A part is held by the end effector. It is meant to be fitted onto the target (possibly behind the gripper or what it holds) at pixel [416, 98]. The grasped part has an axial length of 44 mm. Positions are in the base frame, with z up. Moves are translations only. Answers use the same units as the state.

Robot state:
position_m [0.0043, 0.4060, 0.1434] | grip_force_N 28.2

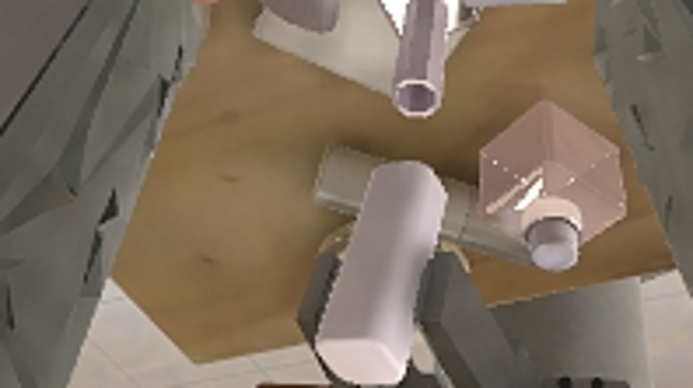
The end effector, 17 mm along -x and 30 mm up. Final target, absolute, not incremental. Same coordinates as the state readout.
[-0.0127, 0.4060, 0.1734]
